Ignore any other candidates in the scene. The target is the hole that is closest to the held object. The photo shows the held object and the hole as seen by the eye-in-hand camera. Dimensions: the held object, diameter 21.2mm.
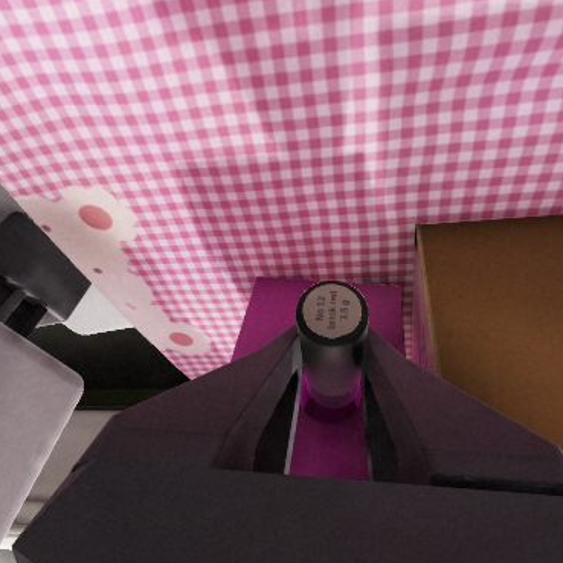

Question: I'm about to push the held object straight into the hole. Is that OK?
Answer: No. Swing the held object's rear end 6° away from the camera, pivoting on its leading end. Then slide it straight in.
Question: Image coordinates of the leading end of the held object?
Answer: (332, 378)
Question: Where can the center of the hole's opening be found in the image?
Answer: (329, 389)
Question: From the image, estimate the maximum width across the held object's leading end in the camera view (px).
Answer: 56
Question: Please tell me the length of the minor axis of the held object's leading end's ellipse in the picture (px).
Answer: 54
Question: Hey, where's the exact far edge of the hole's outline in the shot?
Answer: (327, 359)
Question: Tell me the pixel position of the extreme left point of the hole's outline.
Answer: (297, 390)
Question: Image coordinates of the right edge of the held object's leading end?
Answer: (360, 378)
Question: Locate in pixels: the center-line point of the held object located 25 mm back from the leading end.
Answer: (332, 351)
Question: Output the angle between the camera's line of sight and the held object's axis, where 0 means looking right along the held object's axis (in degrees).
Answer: 20
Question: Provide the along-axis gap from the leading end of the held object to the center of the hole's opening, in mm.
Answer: 9.1
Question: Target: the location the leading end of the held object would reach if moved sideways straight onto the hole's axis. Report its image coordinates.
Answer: (328, 378)
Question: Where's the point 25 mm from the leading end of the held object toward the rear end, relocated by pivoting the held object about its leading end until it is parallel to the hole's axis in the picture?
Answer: (331, 344)
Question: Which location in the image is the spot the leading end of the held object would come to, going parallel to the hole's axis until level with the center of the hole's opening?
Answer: (333, 389)
